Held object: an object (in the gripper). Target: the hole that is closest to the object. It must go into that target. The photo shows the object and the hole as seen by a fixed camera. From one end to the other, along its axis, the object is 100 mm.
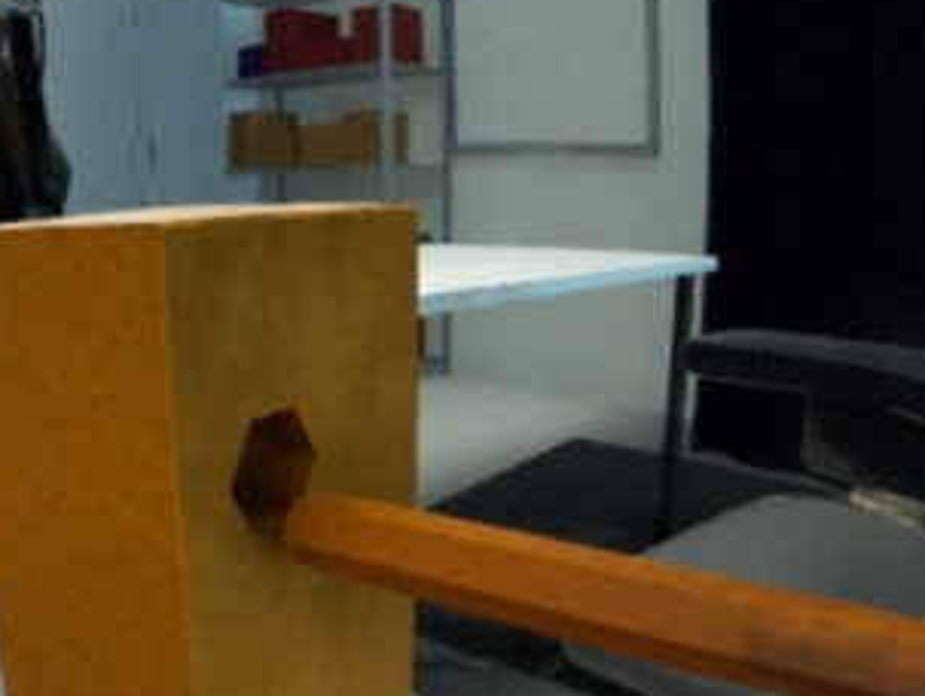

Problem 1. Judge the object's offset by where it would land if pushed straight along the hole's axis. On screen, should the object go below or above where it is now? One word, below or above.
above

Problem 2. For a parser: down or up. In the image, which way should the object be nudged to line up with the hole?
up

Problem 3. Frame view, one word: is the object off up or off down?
down

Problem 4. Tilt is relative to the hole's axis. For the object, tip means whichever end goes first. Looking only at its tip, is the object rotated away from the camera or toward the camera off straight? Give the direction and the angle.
Away from the camera, 2.6°

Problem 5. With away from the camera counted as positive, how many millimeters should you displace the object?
-2 mm

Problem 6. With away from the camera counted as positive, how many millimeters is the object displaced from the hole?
2 mm

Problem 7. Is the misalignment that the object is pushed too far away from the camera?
Yes

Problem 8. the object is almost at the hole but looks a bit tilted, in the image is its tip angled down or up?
its tip is angled down.

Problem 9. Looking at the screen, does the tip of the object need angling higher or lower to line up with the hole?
Higher
